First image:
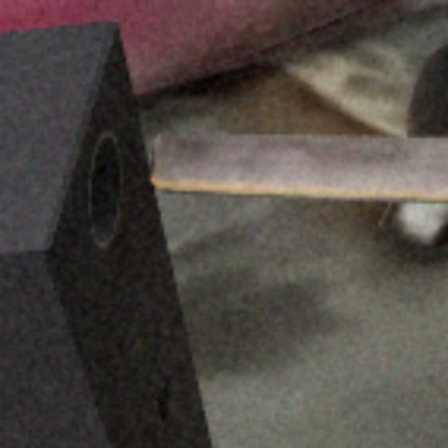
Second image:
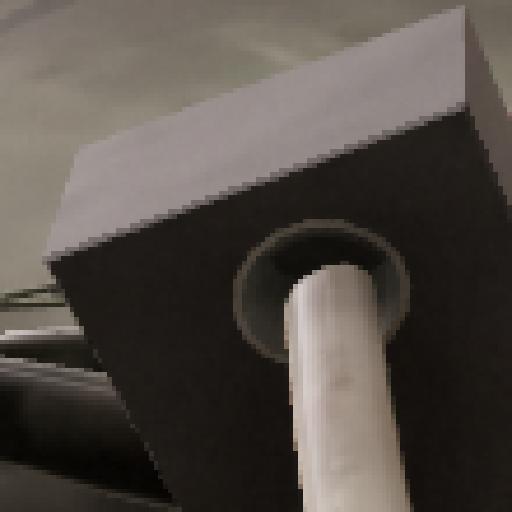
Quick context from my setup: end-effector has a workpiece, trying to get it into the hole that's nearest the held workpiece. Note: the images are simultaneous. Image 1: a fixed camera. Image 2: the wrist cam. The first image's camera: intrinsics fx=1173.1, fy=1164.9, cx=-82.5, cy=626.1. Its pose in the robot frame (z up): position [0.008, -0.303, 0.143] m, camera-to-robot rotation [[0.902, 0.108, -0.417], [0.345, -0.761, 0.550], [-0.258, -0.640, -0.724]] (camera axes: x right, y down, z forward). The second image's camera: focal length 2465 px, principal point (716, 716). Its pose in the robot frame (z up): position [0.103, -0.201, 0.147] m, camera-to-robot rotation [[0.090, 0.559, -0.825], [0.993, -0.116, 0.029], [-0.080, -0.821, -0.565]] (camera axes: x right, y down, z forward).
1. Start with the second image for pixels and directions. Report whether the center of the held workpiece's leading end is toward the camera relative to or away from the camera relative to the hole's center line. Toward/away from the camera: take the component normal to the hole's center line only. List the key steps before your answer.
The second image: leading end at (329, 292), hole at (321, 296)
The first image: leading end at (150, 161), hole at (106, 190)
Let g be the gap along the axis, d the offset away from the second image's camera, and s the offset to the right in the second image
s ≈ 0.4 mm
In the second image it looks -0.3 mm out along the axis: 0.42 g + 0.91 d = -0.3
In the first image it looks 3.5 mm out along the axis: 0.96 g + 0.08 d + 0.28 s = 3.5
Solving: g = 3.7 mm, d = -2.0 mm
Answer: toward
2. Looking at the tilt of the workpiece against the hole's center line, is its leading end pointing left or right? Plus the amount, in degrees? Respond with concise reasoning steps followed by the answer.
Leading end at (329, 292)
10 mm back along its center line: (346, 401)
If it were straight, that would be at (321, 376)
The difference has a component of 27.6 px right
At about 20.34 px/mm, that's 27.6 / 20.34 = 1.4 mm
Its rear end leans asin(1.4 / 10) = 8° that way, so its leading end points left
Answer: left, 8°
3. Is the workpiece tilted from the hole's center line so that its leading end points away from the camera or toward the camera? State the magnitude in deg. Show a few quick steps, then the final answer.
Leading end at (329, 292)
10 mm back along its center line: (346, 401)
If it were straight, that would be at (321, 376)
The difference has a component of 23.6 px away from the camera
At about 18.06 px/mm, that's 23.6 / 18.06 = 1.3 mm
Its rear end leans asin(1.3 / 10) = 7° that way, so its leading end points toward the camera
Answer: toward, 7°
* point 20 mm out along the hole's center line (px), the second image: (303, 471)
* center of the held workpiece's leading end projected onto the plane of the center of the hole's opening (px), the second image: (332, 263)
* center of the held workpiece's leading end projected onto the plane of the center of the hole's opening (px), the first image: (105, 164)
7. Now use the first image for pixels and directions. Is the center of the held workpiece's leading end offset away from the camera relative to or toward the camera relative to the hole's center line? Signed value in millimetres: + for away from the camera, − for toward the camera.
-0.1
